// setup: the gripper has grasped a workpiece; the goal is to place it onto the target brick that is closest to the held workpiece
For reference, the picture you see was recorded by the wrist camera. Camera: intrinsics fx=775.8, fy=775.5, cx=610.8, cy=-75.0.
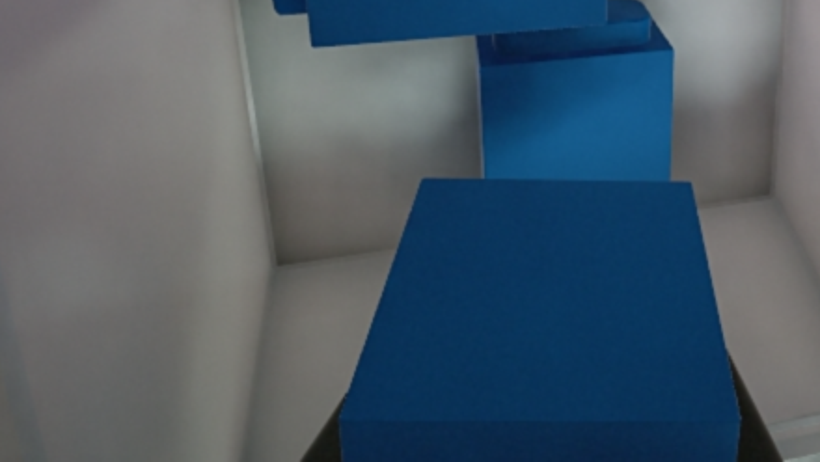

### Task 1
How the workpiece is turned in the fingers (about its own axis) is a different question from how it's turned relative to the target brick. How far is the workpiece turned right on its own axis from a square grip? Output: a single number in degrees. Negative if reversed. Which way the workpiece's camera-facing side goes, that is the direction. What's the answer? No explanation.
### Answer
2

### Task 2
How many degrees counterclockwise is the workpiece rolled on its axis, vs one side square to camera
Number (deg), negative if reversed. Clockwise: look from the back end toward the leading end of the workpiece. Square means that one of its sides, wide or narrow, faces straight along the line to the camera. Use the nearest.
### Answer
2

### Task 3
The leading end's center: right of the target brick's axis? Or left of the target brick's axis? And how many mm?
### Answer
9 mm left

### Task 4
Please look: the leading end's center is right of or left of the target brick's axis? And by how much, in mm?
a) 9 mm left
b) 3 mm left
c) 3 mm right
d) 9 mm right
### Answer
a

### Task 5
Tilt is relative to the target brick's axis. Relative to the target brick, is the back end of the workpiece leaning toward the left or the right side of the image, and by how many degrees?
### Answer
Toward the left side, 11 degrees

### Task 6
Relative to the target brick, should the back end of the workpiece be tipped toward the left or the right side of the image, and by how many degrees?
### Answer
Toward the right side, 11 degrees

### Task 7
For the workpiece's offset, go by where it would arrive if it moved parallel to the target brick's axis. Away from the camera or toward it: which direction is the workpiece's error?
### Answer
Toward the camera.

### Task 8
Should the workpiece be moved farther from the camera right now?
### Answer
Yes

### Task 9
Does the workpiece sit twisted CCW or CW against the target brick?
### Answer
It sits twisted 2° CW.
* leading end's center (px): (555, 311)
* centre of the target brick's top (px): (580, 162)
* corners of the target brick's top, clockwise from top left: (478, 65), (676, 47), (670, 247), (487, 274)
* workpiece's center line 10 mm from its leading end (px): (551, 378)
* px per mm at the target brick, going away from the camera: 5.1
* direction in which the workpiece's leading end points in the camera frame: [-0.03, -0.29, 0.96]
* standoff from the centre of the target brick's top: 33 mm
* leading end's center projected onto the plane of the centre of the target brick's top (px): (526, 165)
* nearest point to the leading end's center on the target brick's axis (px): (625, 305)
